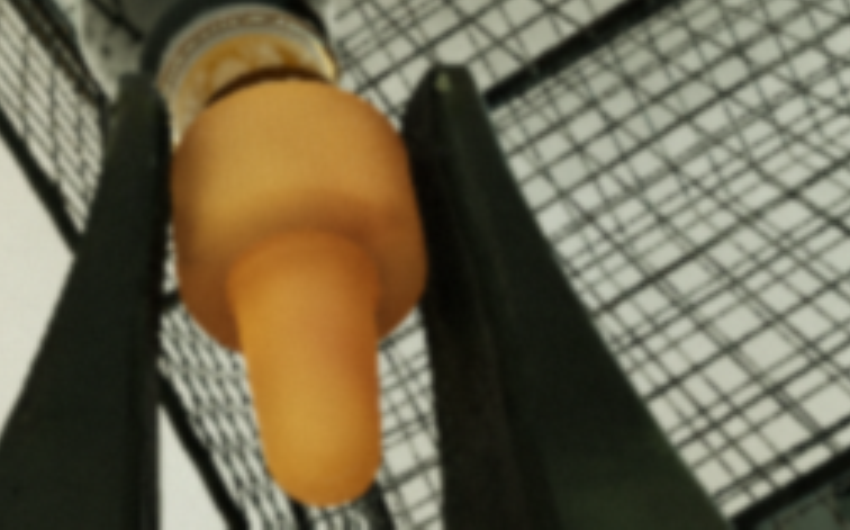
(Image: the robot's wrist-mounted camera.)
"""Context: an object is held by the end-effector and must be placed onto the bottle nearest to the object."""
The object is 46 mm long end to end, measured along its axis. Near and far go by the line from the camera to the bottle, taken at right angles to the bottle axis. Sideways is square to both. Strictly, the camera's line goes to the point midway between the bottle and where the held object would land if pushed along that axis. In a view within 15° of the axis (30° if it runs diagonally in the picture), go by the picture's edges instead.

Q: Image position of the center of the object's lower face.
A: (288, 175)
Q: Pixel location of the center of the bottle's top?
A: (275, 147)
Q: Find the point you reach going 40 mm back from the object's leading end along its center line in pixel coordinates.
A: (319, 440)
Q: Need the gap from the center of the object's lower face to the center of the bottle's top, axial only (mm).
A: 9.6 mm
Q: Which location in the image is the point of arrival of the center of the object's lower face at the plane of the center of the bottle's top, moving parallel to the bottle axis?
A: (273, 145)
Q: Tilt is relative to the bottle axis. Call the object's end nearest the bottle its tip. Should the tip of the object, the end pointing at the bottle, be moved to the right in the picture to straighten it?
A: No
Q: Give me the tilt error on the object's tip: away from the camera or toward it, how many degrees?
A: Toward the camera, 9°
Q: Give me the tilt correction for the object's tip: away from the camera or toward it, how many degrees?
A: Away from the camera, 9°
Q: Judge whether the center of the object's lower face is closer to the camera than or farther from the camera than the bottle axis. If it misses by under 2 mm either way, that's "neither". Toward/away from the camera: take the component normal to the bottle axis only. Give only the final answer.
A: neither
